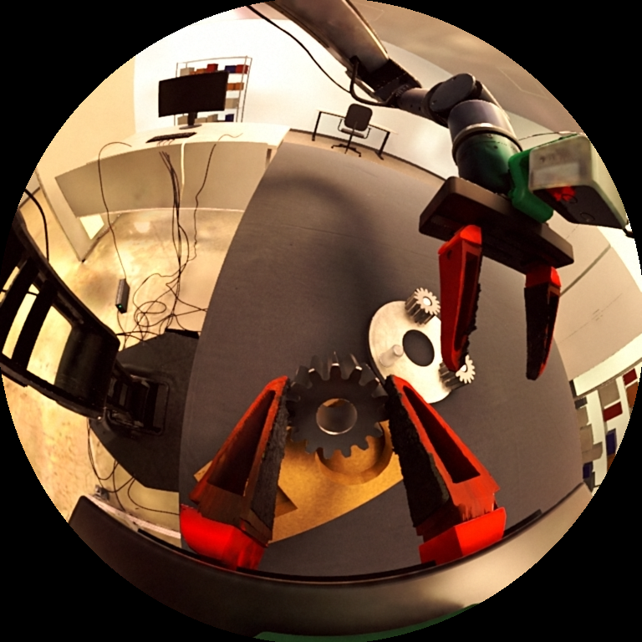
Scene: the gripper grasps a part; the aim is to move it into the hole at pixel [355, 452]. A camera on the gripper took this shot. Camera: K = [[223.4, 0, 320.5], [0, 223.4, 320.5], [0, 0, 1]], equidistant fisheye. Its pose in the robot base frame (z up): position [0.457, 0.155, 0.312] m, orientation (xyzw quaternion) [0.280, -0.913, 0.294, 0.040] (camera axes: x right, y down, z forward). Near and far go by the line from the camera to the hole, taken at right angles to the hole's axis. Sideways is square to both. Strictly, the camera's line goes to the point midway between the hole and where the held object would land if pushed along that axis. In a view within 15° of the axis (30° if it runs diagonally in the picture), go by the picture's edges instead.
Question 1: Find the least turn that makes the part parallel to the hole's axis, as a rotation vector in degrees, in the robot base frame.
[14, 6, -3]

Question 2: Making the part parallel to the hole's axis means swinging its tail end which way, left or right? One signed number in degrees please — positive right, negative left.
+8

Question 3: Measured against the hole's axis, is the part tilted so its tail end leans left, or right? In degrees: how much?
8° left

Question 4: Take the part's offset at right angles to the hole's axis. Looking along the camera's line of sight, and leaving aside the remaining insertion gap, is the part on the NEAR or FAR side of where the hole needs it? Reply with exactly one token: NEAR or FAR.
NEAR

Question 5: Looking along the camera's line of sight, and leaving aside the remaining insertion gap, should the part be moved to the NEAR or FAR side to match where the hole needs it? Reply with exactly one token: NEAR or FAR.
FAR

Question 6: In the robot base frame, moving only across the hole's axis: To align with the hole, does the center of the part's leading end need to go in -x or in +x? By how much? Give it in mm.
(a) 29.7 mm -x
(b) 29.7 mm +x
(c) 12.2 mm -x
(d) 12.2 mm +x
a

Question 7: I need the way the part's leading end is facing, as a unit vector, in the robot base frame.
[0.12, -0.60, -0.79]

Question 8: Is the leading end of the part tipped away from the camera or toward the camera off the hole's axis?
toward

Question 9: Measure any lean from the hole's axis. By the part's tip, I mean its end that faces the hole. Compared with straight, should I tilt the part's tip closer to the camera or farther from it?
Farther from the camera.

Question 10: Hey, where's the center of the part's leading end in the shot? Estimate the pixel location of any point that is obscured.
(333, 393)

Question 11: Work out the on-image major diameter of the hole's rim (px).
79

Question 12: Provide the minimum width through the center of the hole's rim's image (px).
68

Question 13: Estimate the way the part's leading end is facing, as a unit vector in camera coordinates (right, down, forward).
[0.01, -0.06, 1.00]

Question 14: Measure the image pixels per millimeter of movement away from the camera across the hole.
1.6

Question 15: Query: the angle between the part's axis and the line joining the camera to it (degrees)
22

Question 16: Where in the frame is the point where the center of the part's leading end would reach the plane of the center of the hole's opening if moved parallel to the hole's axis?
(332, 391)
